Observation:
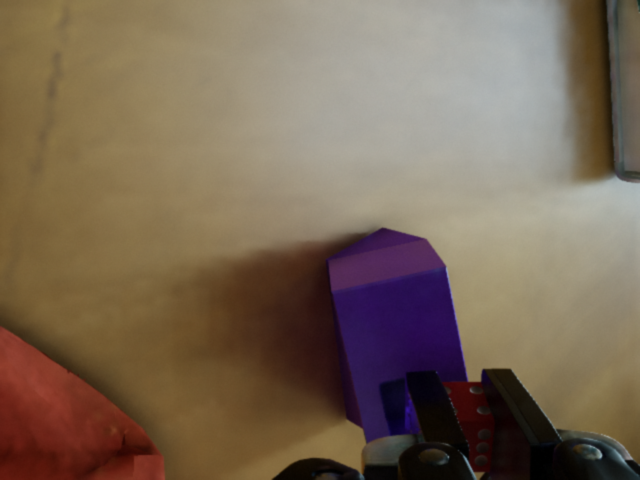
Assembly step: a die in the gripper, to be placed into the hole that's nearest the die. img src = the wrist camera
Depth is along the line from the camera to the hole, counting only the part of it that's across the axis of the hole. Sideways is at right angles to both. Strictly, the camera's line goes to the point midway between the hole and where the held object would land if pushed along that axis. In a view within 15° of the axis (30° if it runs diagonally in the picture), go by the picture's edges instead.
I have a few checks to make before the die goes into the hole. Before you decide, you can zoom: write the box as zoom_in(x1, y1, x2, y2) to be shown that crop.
zoom_in(340, 280, 540, 480)
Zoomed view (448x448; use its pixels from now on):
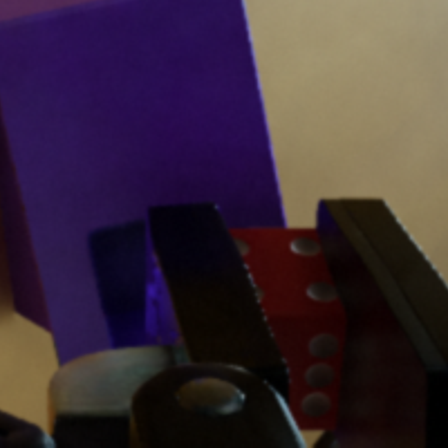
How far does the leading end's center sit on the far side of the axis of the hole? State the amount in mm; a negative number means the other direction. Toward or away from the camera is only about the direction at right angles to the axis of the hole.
-3
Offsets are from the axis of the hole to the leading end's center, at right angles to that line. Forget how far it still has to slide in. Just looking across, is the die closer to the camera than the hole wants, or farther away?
closer
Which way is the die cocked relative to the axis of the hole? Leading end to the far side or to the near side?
Near side
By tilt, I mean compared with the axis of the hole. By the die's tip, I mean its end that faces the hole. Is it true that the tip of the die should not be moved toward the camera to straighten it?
Yes
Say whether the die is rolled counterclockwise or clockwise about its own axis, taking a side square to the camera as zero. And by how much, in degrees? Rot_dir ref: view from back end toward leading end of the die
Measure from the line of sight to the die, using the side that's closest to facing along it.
Clockwise, 19°
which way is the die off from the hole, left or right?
right
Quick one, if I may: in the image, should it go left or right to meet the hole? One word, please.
left
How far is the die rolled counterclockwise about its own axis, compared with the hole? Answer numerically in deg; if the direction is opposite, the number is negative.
-13
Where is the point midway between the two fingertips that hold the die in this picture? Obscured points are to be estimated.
x=259, y=289
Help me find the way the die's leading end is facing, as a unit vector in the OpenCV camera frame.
[-0.02, -0.41, 0.91]
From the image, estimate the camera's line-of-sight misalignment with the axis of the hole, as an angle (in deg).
27°
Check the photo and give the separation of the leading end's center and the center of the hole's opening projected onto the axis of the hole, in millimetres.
14 mm
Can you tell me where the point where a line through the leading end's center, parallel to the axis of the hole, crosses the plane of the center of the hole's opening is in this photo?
x=230, y=229
